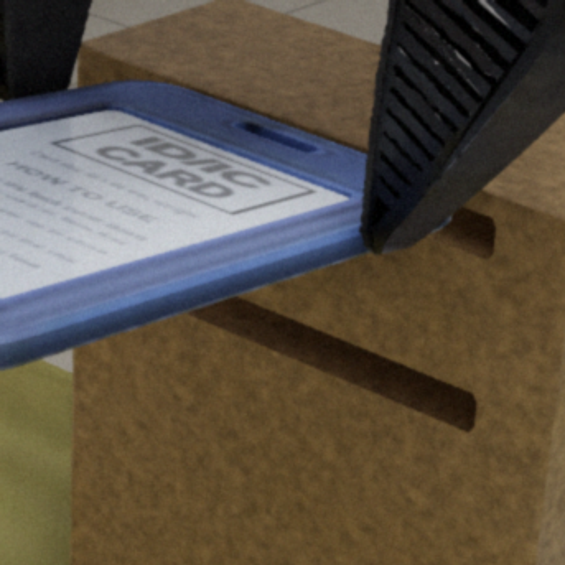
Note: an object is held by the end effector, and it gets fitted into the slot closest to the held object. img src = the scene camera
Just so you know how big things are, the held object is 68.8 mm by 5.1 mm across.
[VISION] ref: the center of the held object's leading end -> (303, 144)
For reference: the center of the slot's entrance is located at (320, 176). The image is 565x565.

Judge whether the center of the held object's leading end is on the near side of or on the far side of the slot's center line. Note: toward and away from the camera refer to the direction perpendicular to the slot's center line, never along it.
near side
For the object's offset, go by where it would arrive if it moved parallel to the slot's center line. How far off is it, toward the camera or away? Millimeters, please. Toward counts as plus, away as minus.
+4.6 mm
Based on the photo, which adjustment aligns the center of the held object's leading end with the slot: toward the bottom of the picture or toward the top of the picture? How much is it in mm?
down, 5.9 mm
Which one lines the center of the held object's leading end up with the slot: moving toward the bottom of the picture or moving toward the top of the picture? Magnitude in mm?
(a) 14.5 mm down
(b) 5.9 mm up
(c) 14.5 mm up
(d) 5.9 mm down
d
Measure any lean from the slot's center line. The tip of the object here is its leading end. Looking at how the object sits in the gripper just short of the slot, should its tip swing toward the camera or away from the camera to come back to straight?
Its tip should swing 4° toward the camera.
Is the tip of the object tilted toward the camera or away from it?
away
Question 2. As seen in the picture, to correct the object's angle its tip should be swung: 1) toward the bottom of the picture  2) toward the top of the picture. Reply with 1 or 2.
2
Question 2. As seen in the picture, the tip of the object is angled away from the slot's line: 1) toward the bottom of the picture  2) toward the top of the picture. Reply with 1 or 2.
1
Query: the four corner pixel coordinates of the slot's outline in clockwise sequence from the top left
(161, 97), (497, 219), (492, 261), (160, 137)
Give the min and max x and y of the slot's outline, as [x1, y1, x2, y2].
[160, 97, 497, 261]
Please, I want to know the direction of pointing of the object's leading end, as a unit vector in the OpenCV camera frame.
[0.52, -0.22, 0.82]
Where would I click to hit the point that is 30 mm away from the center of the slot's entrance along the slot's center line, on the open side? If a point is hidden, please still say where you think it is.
(203, 226)
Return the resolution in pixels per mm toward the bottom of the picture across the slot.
6.0
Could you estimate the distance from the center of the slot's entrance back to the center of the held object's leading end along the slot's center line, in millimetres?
5.7 mm
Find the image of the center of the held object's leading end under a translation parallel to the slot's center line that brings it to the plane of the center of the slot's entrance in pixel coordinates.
(325, 136)
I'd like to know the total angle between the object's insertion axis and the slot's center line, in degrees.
7 deg
